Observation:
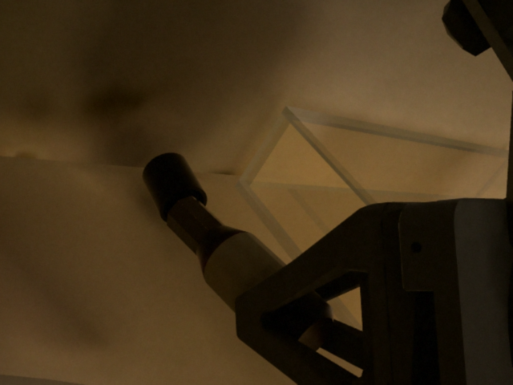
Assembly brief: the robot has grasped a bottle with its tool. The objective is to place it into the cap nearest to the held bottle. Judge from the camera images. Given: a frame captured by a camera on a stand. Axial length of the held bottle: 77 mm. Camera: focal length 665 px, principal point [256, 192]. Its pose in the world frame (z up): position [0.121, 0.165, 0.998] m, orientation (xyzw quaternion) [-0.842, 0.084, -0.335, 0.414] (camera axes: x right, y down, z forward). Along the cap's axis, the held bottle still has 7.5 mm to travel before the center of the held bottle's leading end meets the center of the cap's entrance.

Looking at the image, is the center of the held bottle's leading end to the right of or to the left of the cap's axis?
left

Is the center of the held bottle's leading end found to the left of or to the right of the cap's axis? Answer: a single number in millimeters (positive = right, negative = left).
-2

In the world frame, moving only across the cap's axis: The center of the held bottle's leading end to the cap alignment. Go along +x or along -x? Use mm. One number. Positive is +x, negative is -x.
4

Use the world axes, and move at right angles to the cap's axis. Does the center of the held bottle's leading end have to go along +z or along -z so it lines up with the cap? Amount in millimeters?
-z, 2 mm

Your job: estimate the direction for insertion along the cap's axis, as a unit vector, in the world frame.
[0.00, 1.00, -0.01]

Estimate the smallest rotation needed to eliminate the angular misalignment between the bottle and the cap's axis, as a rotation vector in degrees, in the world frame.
[8, 0, -11]

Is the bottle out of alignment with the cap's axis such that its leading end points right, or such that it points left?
left

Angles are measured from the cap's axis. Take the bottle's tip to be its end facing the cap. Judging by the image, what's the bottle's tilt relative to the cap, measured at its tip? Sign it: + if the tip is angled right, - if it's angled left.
-13.7°

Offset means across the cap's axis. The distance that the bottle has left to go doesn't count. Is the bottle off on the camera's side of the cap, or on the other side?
the camera's side

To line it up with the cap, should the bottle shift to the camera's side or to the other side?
the other side

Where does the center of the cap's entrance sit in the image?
[183, 205]

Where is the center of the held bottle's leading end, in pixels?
[183, 213]

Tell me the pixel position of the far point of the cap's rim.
[190, 218]

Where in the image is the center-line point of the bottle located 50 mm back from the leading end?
[261, 289]

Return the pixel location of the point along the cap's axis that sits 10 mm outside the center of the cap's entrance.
[192, 221]

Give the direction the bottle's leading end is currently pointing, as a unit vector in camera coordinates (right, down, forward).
[-0.63, -0.54, 0.56]

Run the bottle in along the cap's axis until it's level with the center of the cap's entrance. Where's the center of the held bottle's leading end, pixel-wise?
[176, 201]
